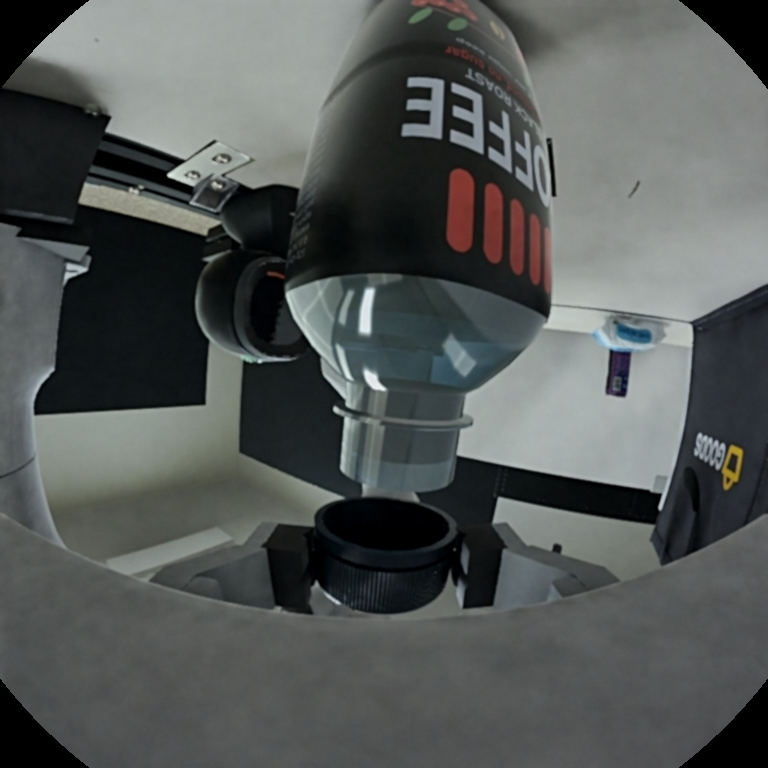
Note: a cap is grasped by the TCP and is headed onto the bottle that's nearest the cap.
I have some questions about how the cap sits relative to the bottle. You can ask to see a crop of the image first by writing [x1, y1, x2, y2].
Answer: [260, 410, 480, 630]
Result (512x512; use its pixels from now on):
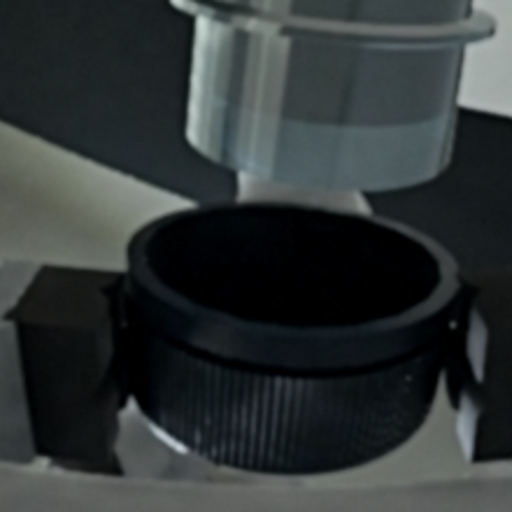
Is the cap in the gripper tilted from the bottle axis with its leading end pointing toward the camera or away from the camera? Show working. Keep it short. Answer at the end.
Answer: Leading end at (293, 255)
10 mm back along its center line: (286, 328)
If it were straight, that would be at (284, 325)
The difference has a component of 2.8 px toward the camera
At about 4.31 px/mm, that's 2.8 / 4.31 = 0.6 mm
Its back end leans asin(0.6 / 10) = 3° that way, so its leading end points away from the camera
Answer: Away
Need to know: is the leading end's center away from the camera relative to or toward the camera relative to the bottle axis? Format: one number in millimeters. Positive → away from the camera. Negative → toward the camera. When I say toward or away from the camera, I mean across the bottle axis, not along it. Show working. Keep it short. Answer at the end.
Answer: Leading end at (293, 255), bottle at (319, 139)
Gap along the axis ≈ 11.7 mm
Pushed straight on, it lands at (304, 165)
Its miss has a component of 27.3 px toward the camera
Scale that way ≈ 2.84 px/mm
Offset = 27.3 / 2.84 = 9.6 mm
Answer: -9.6
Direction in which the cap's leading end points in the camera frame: [0.08, -1.00, -0.01]
